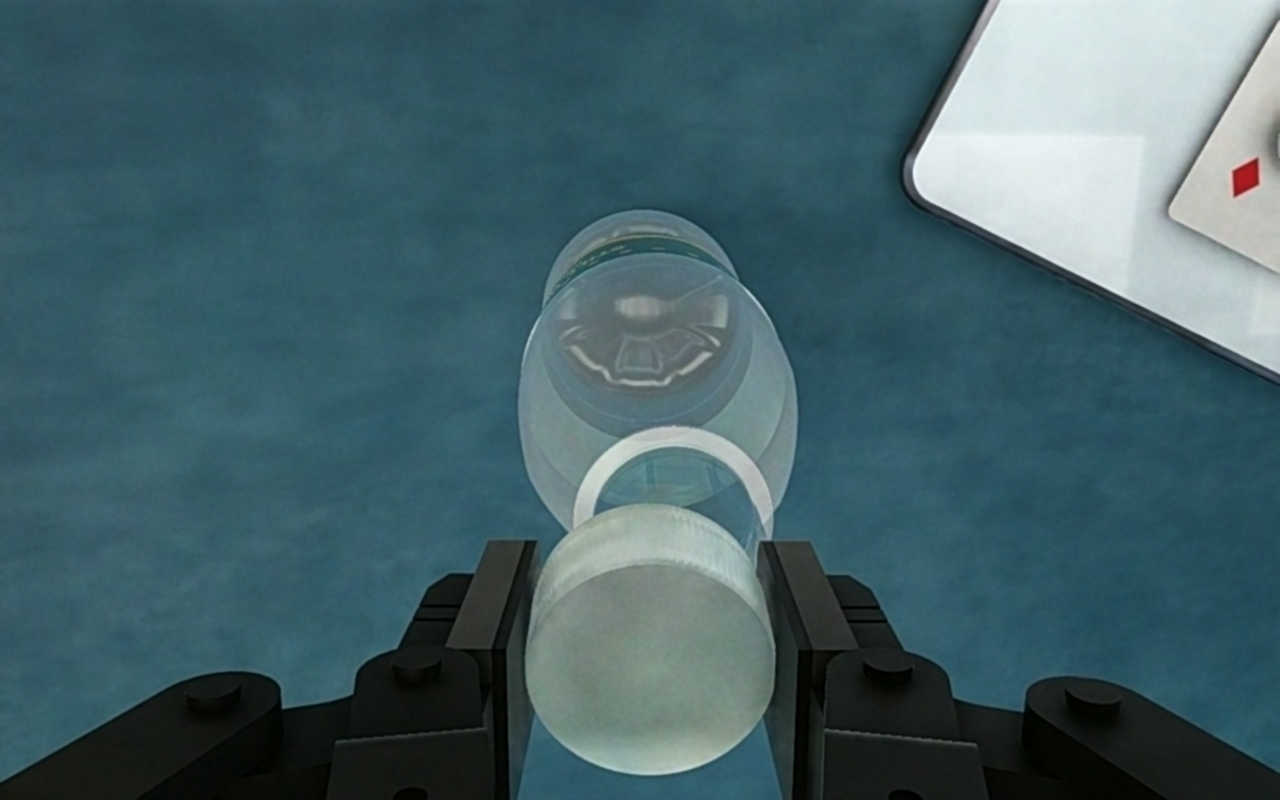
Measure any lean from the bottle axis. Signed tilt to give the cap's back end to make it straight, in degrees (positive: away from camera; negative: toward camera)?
-6°
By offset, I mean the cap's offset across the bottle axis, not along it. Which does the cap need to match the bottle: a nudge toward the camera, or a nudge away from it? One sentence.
It needs a nudge toward the camera.
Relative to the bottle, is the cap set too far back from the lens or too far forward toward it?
Too far back from the lens, 2.5 mm.
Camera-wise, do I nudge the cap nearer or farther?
nearer
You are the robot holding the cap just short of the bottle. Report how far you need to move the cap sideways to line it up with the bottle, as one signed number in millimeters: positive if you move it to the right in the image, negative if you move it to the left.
+4.8 mm
